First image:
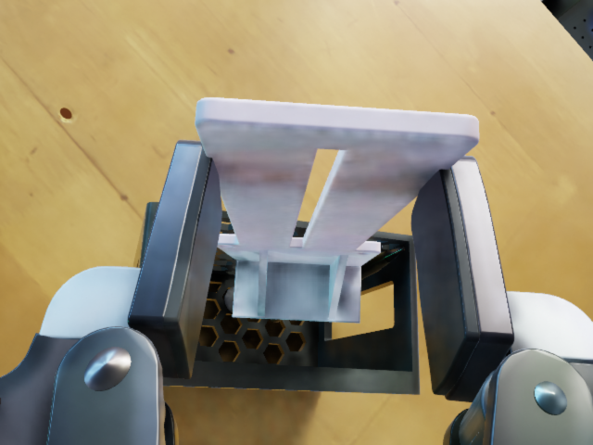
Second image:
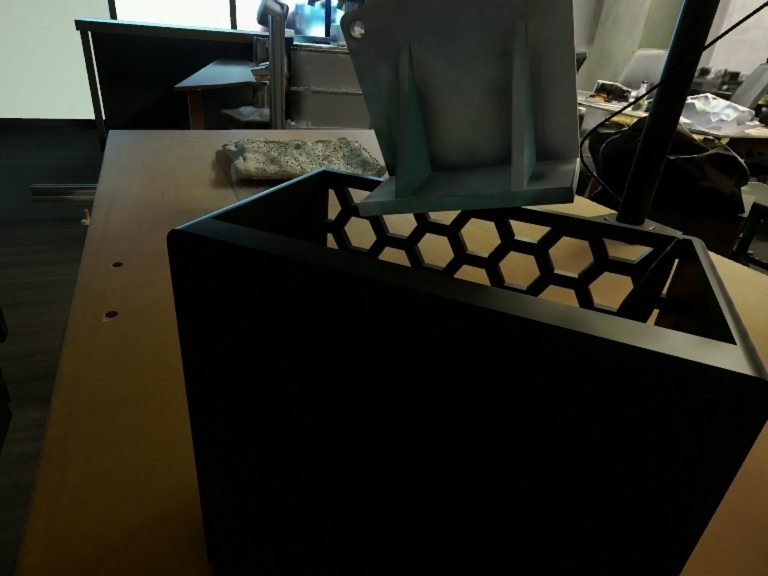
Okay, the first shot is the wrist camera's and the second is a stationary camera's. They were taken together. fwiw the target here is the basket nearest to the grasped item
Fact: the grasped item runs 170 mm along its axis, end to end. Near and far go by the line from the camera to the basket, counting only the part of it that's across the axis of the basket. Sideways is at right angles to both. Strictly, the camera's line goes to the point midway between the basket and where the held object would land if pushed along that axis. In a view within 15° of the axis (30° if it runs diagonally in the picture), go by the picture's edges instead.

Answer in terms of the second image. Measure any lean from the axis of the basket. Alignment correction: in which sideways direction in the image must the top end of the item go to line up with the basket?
Right
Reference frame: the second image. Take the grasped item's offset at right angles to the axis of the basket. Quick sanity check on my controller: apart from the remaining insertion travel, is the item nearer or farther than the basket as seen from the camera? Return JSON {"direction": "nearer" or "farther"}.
{"direction": "farther"}
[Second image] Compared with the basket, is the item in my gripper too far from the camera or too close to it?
It's too far from the camera.
